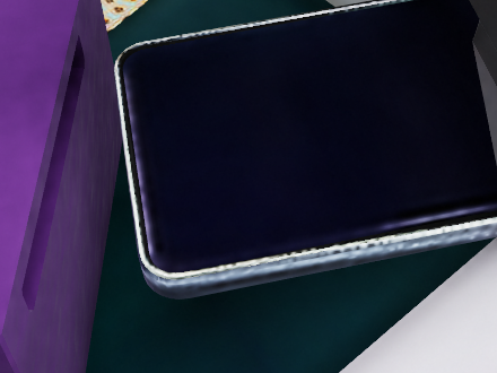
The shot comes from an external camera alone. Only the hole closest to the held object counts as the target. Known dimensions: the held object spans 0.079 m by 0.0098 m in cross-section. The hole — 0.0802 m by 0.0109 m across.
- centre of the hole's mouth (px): (57, 161)
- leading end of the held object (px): (126, 164)
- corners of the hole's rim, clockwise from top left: (78, 33), (85, 62), (31, 317), (21, 291)
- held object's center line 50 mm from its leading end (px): (321, 128)
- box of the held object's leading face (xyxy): [111, 60, 144, 287]
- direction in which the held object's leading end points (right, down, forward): [-0.98, 0.18, -0.06]
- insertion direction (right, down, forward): [-1.00, 0.00, 0.06]
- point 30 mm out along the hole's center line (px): (179, 162)
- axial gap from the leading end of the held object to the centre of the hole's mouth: 16.1 mm
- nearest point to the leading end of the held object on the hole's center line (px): (122, 161)
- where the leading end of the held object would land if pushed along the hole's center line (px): (63, 164)

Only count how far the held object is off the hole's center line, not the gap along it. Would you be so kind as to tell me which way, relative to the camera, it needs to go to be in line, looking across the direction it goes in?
Toward the camera

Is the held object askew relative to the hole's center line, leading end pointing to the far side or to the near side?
near side

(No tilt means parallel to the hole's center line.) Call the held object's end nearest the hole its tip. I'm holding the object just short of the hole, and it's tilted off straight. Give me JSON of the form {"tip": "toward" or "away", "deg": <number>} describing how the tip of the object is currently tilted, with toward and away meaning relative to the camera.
{"tip": "toward", "deg": 7}
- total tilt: 13°
